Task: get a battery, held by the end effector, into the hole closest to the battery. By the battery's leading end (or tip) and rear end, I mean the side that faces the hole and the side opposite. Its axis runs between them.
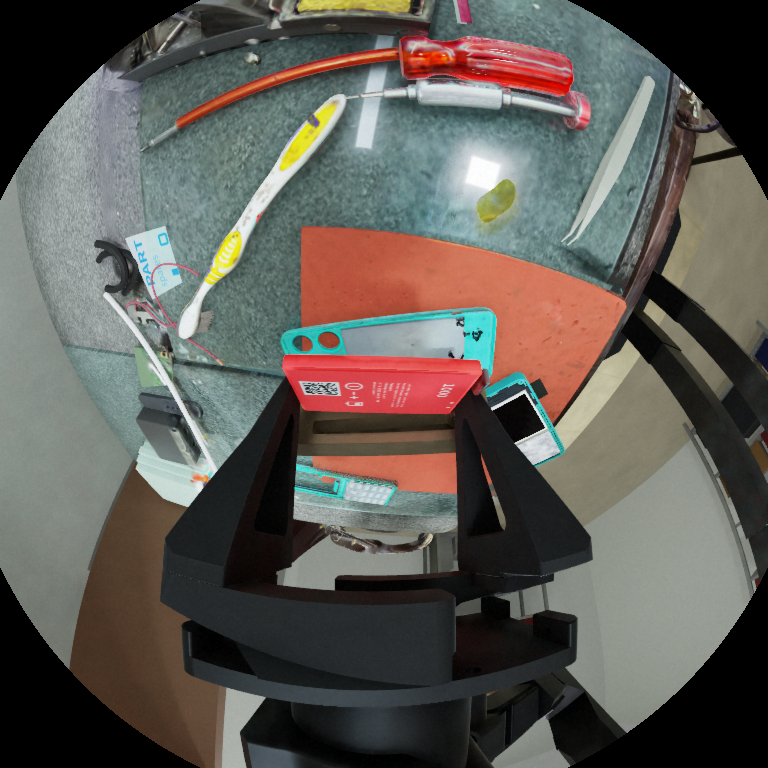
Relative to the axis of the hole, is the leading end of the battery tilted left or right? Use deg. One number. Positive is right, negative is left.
-9

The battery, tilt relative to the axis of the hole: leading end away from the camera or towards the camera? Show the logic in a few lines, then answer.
Leading end at [380, 408]
30 mm back along its center line: [385, 379]
If it were straight, that would be at [366, 370]
The difference has a component of 13.7 px towards the camera
At about 2.23 px/mm, that's 13.7 / 2.23 = 6.1 mm
Its rear end leans asin(6.1 / 30) = 12° that way, so its leading end points away from the camera
Final answer: Away

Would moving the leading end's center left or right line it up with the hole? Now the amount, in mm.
Left, 1.6 mm

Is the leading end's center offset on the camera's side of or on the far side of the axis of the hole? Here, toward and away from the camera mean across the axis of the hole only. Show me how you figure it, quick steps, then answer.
Leading end at [380, 408], hole at [382, 423]
Gap along the axis ≈ 9.5 mm
Pushed straight in, it lands at [383, 417]
Its miss has a component of 4.6 px away from the camera
Scale that way ≈ 1.86 px/mm
Offset = 4.6 / 1.86 = 2.5 mm
Final answer: Far side

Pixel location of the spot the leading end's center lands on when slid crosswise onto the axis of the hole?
[378, 414]
